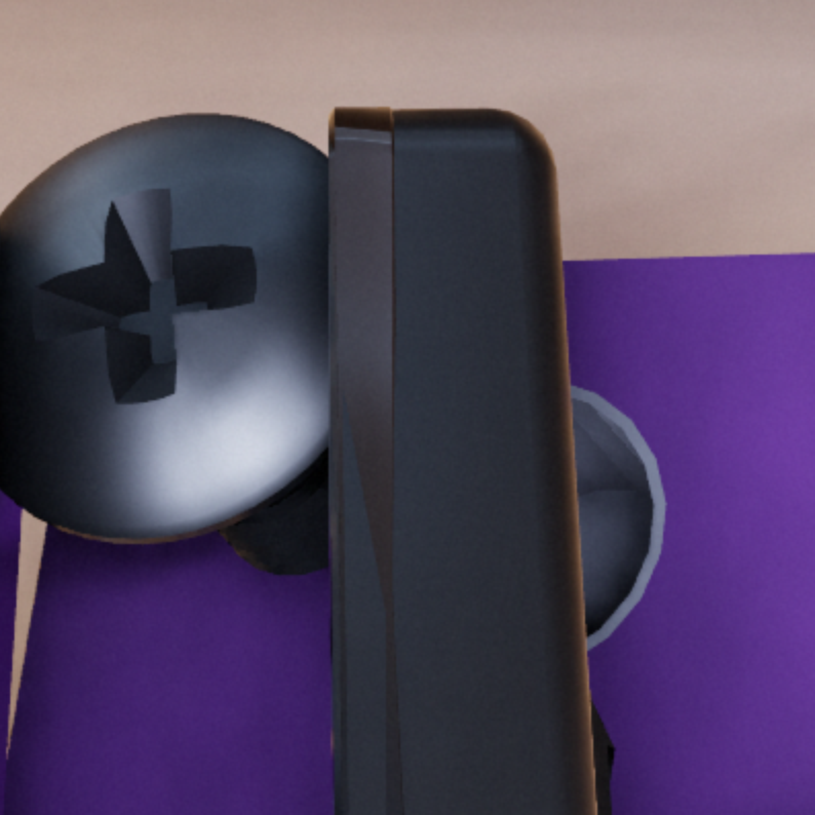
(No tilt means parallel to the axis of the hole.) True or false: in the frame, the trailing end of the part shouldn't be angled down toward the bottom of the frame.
False
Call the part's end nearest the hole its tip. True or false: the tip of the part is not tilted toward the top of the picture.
True
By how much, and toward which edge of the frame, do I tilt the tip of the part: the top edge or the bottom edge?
1.9° toward the top edge
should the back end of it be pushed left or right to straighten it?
left
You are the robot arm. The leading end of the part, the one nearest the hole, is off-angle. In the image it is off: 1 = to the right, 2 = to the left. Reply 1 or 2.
2
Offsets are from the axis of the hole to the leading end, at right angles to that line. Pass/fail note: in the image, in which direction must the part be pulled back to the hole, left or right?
Right
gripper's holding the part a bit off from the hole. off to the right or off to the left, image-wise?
to the left
